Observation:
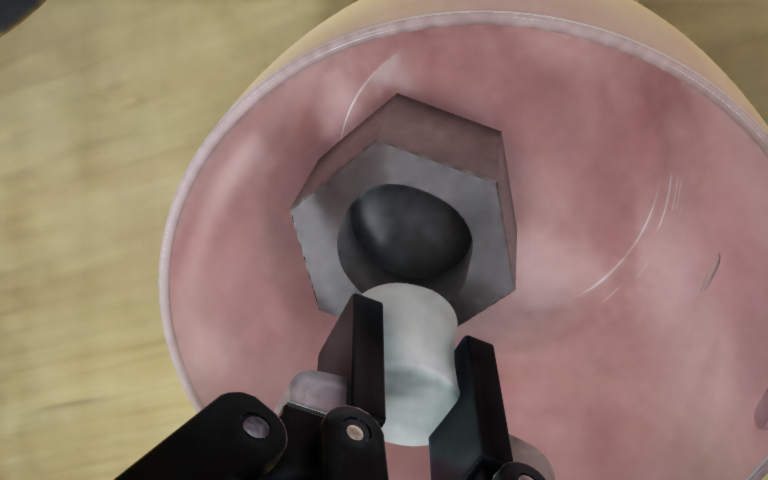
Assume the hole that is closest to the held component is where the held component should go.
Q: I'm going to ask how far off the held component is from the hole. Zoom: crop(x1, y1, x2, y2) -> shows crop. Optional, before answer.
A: crop(210, 90, 550, 430)
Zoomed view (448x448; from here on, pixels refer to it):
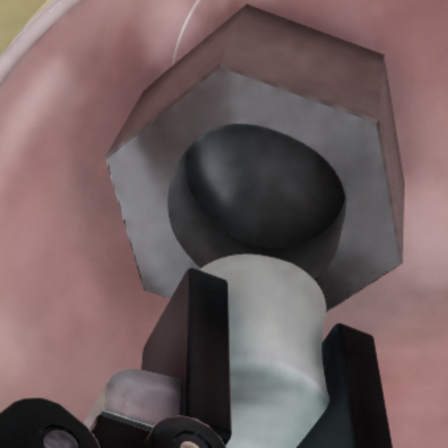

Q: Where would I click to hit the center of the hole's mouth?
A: (253, 211)

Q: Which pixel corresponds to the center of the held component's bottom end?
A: (249, 304)

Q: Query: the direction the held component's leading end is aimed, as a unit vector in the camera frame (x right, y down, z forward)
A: [0.03, -0.62, 0.78]

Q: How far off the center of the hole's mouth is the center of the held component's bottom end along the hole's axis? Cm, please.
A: 0.64 cm

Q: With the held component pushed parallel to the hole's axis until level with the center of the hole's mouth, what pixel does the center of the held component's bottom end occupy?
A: (254, 286)

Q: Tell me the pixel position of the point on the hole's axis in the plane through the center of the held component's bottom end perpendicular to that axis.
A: (248, 228)

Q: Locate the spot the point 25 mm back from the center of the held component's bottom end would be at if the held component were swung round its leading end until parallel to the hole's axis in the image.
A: (229, 386)

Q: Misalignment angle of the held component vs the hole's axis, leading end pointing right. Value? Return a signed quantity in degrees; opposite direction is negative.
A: -9

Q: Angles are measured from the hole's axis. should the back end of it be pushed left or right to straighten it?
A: left

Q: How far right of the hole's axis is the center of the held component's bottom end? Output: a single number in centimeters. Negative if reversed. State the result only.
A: 0.38

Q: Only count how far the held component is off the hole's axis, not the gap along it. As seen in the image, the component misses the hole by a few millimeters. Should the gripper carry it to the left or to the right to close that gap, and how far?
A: To the left, 3.8 mm

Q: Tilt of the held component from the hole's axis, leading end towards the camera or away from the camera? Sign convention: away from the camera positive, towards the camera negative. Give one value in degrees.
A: -8

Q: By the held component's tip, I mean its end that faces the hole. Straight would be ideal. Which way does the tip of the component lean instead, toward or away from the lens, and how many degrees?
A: Toward the lens, 8°

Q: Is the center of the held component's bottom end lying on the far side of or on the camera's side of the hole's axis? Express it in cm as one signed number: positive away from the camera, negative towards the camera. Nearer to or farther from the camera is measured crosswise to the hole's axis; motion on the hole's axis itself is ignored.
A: 1.62

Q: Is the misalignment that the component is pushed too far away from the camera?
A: Yes
